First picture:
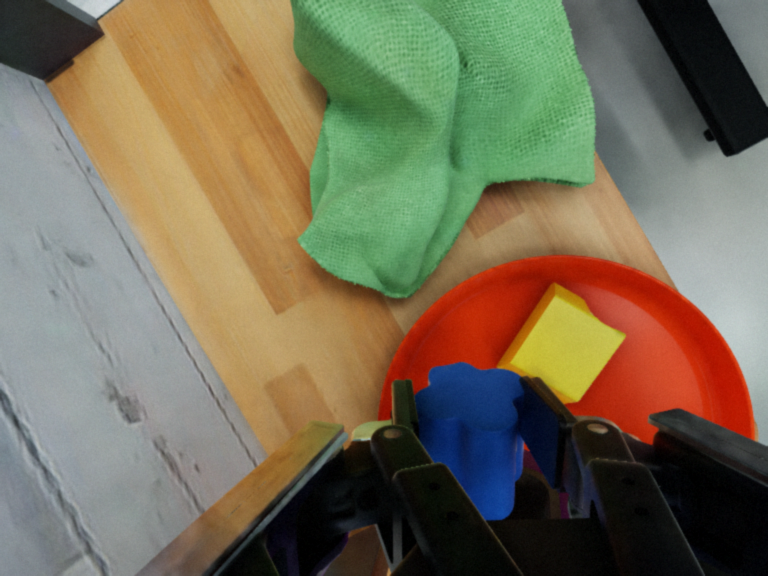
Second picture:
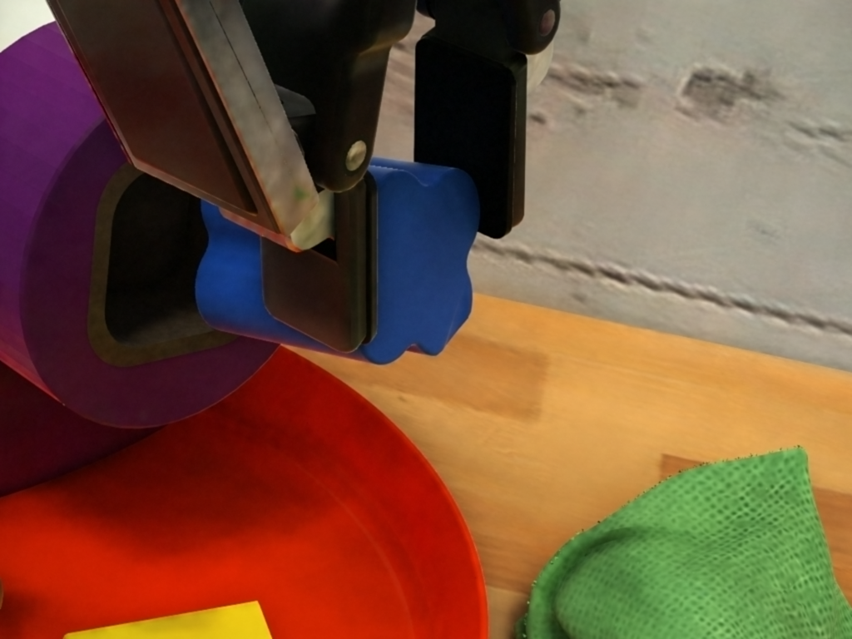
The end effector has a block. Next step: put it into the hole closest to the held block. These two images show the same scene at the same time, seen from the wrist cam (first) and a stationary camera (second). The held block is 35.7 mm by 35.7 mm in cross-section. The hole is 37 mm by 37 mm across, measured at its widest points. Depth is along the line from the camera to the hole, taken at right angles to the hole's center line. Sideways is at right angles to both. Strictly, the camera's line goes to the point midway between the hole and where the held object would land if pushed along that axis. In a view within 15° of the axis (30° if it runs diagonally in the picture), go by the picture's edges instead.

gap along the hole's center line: 6 mm
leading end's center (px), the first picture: (470, 476)
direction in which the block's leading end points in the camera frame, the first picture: [0.08, 0.91, 0.41]
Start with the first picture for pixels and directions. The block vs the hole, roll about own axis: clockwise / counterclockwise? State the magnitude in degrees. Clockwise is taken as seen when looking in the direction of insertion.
8 degrees clockwise
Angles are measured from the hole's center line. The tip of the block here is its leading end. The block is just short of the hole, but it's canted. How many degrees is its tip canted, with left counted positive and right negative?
-9°
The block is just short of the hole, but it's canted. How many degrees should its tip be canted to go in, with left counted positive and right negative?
+9°
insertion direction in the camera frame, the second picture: [-0.68, -0.37, 0.64]
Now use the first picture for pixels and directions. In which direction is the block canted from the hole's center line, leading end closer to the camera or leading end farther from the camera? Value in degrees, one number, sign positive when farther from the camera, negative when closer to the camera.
12
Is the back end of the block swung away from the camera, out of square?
No
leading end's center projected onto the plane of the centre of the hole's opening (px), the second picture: (240, 226)
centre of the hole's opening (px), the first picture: (500, 494)
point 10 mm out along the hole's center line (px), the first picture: (506, 472)
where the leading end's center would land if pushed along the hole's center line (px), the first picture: (467, 489)
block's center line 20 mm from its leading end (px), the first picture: (470, 436)
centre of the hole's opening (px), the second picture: (187, 251)
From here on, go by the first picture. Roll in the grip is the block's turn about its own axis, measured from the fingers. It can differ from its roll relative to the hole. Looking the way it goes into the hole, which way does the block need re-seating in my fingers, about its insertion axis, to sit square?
Counterclockwise
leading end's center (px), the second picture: (258, 236)
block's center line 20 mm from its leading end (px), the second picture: (338, 250)
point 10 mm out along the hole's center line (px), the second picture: (219, 270)
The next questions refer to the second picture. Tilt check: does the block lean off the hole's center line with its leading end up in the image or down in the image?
down
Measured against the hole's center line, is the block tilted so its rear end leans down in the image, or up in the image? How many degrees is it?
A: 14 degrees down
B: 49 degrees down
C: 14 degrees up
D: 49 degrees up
C
